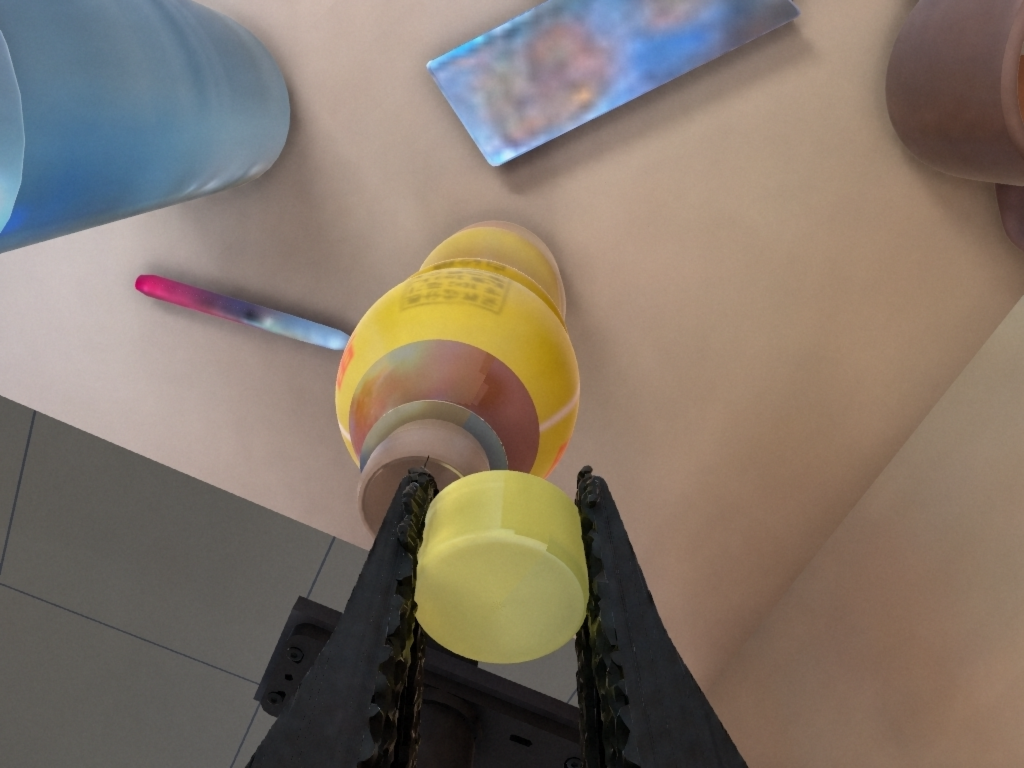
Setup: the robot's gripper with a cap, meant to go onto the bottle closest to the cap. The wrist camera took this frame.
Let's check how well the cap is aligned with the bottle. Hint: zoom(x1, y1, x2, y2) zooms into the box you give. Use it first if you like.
zoom(160, 218, 710, 768)
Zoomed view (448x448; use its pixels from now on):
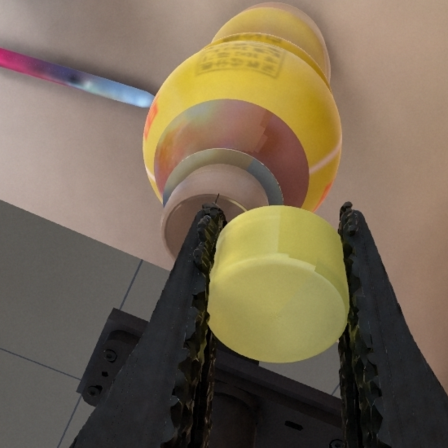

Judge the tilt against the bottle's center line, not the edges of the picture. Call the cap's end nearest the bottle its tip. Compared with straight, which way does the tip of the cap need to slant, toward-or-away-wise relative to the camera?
Away from the camera

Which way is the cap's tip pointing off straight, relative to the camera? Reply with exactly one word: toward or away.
toward

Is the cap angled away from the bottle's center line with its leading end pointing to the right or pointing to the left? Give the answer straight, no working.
left

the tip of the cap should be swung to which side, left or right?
right
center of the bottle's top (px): [212, 237]
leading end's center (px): [280, 259]
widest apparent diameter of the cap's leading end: 134 px
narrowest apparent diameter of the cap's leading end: 103 px
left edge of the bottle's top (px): [161, 226]
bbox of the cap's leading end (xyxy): [213, 204, 346, 308]
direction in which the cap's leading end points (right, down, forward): [0.04, -0.46, 0.89]
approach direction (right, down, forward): [0.05, -0.36, 0.93]
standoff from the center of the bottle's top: 7 mm
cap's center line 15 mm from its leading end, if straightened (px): [275, 302]
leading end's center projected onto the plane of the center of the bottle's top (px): [281, 242]
